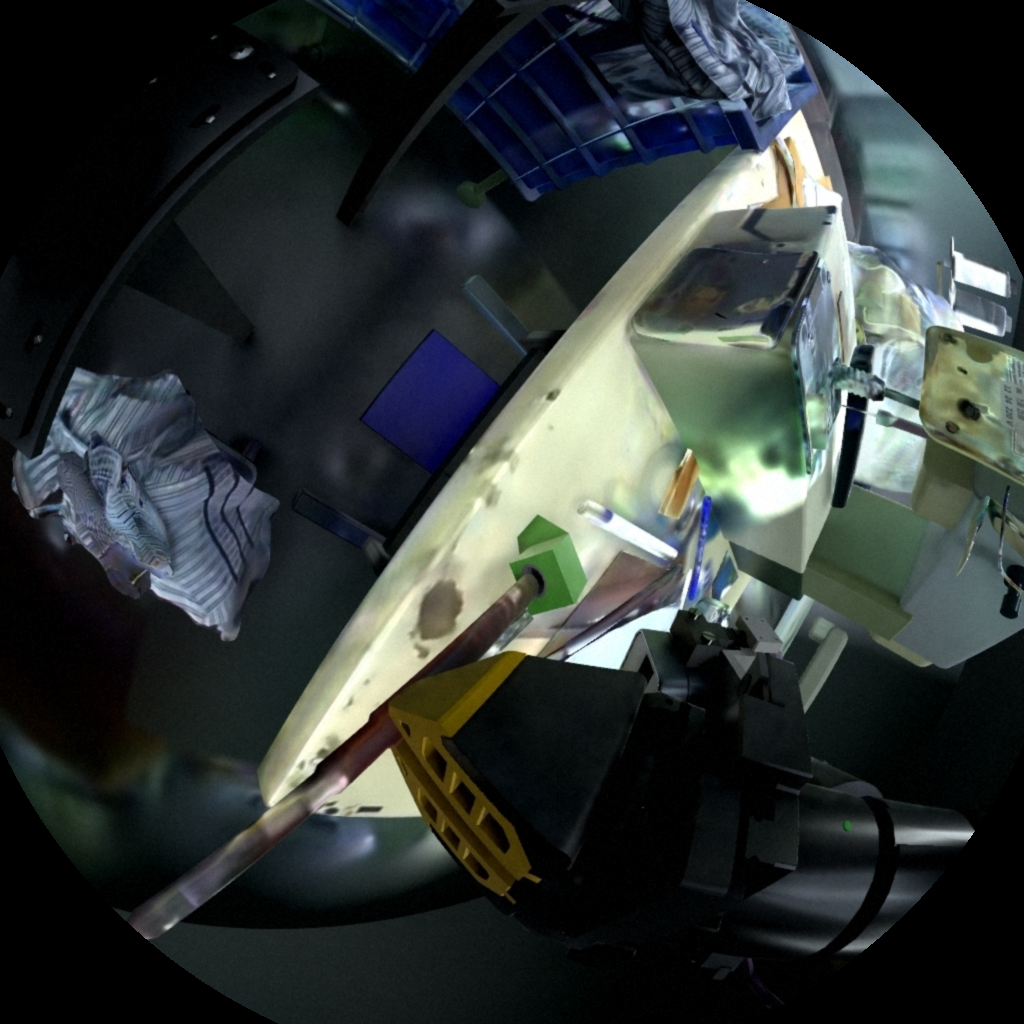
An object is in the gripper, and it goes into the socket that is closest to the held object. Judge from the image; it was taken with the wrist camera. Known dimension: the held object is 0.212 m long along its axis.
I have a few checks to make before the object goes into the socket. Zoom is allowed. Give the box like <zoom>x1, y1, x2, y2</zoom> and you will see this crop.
<zoom>480, 530, 580, 630</zoom>
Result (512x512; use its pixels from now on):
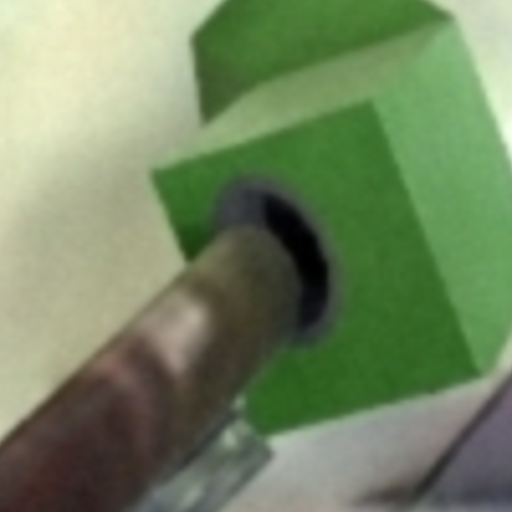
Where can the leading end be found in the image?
(270, 269)
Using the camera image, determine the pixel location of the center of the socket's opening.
(275, 261)
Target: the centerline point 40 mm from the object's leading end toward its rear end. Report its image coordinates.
(88, 455)
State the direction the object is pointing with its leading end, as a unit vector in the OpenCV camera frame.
[0.43, -0.24, 0.87]
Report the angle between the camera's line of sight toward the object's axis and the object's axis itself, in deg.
33 degrees
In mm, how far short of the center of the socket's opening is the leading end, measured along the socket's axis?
2.2 mm
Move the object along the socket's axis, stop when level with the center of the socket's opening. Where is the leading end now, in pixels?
(277, 261)
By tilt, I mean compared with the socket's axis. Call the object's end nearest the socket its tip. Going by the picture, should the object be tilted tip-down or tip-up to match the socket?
tip-down
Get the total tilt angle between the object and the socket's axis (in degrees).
6 degrees
